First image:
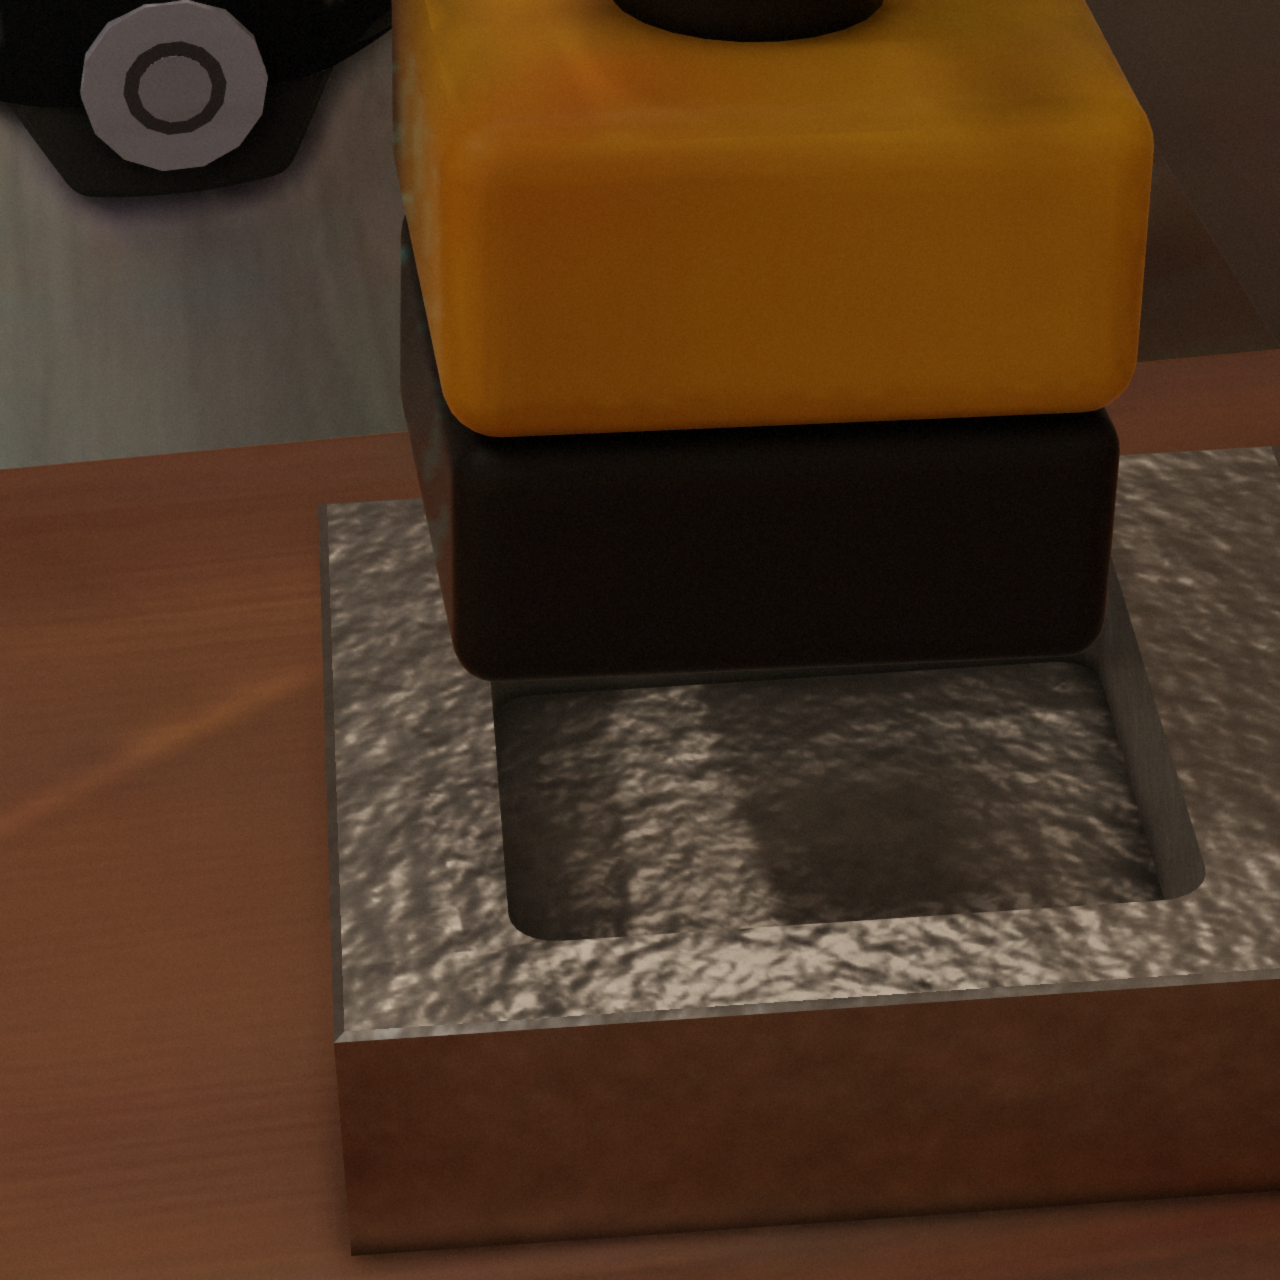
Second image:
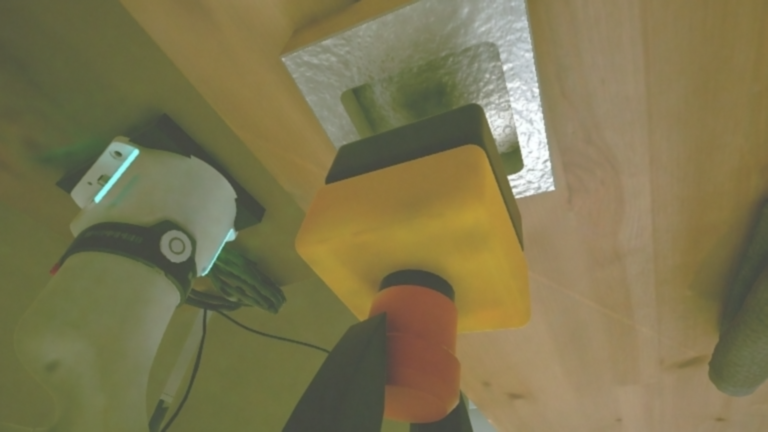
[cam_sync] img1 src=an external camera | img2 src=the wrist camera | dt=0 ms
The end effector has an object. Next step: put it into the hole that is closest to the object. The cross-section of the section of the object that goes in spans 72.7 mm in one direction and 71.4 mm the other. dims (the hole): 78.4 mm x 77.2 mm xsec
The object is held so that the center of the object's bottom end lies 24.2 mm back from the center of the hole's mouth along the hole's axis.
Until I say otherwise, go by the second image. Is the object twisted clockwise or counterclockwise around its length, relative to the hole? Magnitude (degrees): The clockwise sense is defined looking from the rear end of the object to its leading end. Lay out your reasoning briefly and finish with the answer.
Across its leading end, its midline runs from [371, 197] to [503, 164]
Matched to the hole, that would run from [369, 194] to [504, 167]
So it's rolled about 4° counterclockwise
So: 4° counterclockwise
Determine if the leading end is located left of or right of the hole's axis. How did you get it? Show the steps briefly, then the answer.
Leading end at [432, 181], hole at [436, 134]
Gap along the axis ≈ 24.2 mm
Pushed straight in, it lands at [432, 152]
Its miss has a component of 3.8 px left
Scale that way ≈ 1.9 px/mm
Offset = 3.8 / 1.9 = 2.0 mm
So: left
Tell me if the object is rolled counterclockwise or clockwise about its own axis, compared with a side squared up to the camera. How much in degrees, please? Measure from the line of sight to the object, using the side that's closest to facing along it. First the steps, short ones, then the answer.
Across its leading end, its midline runs from [371, 197] to [503, 164]
Square to the camera, that would run from [364, 171] to [503, 192]
So it's rolled about 29° counterclockwise
So: 29° counterclockwise
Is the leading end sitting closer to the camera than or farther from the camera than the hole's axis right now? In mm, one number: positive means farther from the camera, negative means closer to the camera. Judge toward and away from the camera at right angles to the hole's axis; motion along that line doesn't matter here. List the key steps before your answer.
The second image: leading end at [432, 181], hole at [436, 134]
The first image: leading end at [734, 527], hole at [825, 720]
Let g be the gap along the axis, d the offset away from the second image's camera, and s the offset to the right in the second image
s ≈ -2.0 mm
In the second image it looks 23.0 mm out along the axis: 0.57 g + 0.82 d + 0.01 s = 23.0
In the first image it looks 22.2 mm out along the axis: 0.82 g + 0.11 d - 0.57 s = 22.2
Solving: g = 24.2 mm, d = 11.3 mm
So: 11.3
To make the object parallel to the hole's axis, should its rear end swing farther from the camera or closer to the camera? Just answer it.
farther
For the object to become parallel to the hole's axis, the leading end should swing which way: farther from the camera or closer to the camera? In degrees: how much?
2° closer
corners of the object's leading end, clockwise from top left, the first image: [401, 404], [971, 385], [1104, 663], [462, 690]
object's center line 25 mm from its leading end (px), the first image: [744, 331]
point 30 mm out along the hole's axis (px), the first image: [826, 504]
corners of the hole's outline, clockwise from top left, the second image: [336, 93], [495, 36], [525, 171], [395, 202]
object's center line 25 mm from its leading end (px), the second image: [426, 216]
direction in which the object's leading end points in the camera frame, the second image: [0.19, -0.69, 0.69]
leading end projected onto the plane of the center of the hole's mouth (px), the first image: [737, 699]
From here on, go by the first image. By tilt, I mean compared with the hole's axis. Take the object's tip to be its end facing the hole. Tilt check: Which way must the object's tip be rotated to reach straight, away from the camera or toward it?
The tip must be rotated 5° away from the camera.
